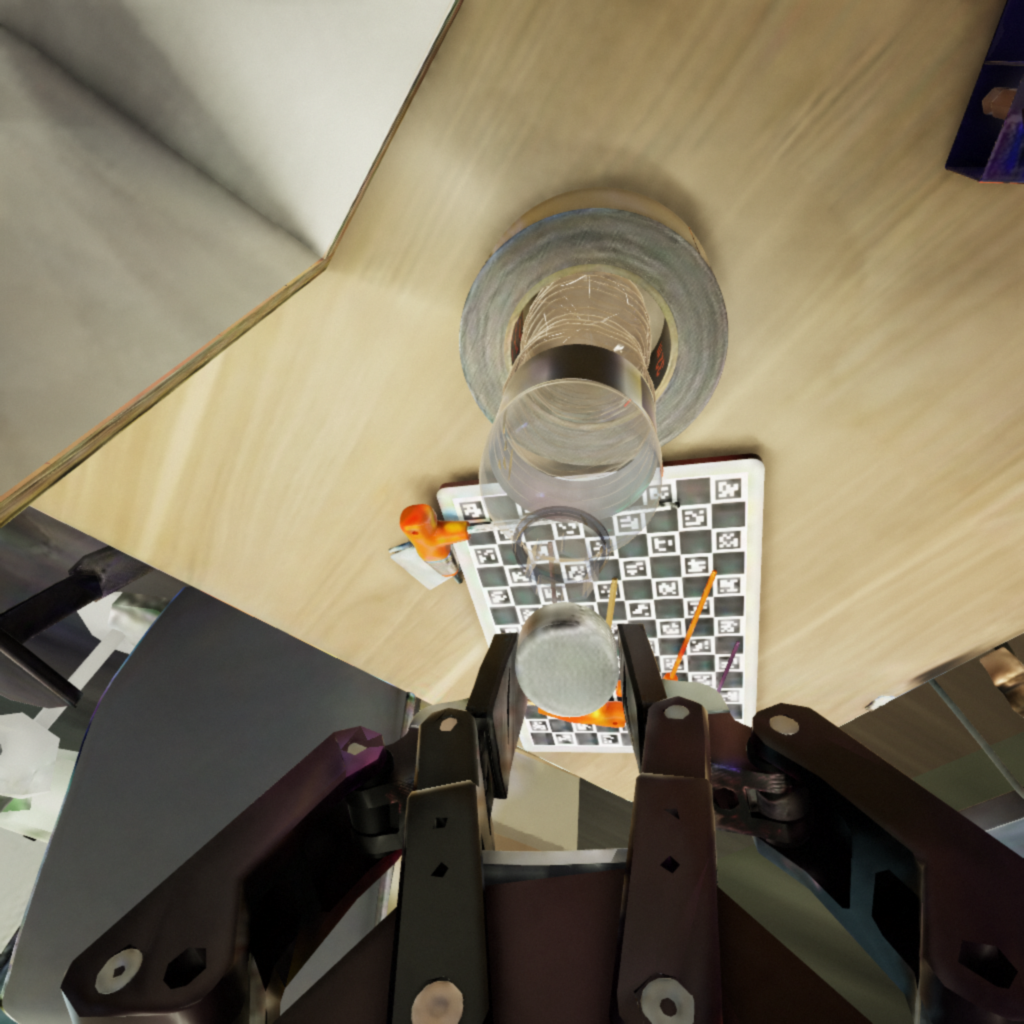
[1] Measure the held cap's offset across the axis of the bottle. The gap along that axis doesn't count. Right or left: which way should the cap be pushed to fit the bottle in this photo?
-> It should be pushed to the left.
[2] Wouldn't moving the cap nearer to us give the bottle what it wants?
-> Yes
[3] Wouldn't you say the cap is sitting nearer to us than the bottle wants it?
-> No
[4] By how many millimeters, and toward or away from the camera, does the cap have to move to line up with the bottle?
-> 2 mm toward the camera.
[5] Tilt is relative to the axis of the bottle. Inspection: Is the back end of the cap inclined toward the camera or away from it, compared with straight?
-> The back end is inclined 21° toward the camera.
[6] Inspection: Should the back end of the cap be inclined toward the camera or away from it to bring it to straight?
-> The back end should be inclined 21° away from the camera.
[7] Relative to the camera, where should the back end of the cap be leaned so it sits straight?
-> Away from the camera
